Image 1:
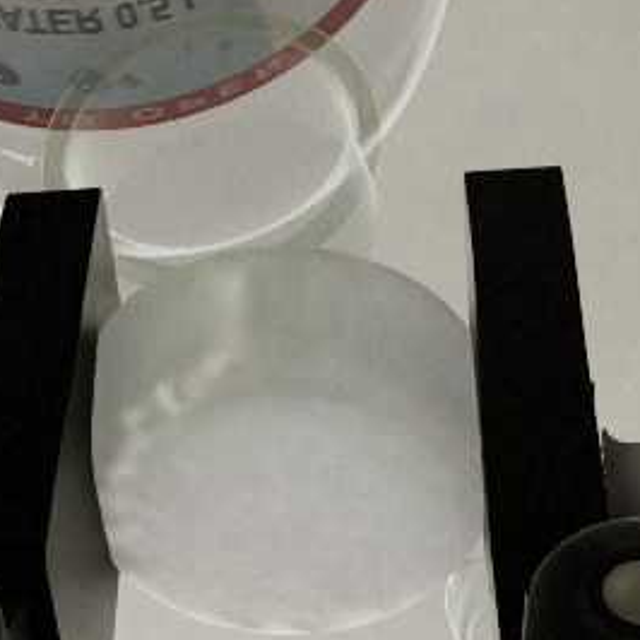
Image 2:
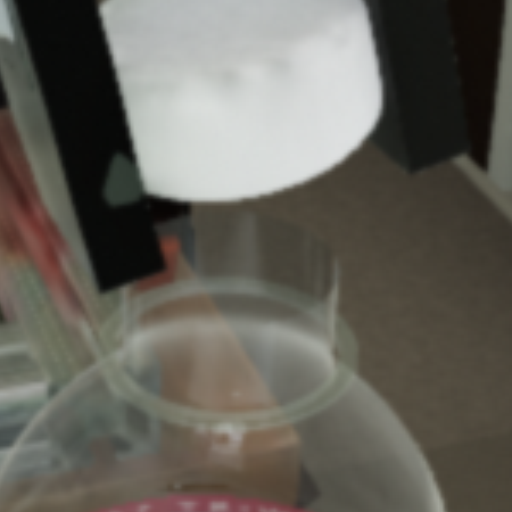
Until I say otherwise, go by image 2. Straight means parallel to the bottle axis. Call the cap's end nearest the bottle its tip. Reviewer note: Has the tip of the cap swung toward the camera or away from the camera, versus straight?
The tip has swung 7° away from the camera.

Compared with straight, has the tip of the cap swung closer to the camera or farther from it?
farther

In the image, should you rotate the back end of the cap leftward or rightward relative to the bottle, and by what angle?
Rightward, 11°
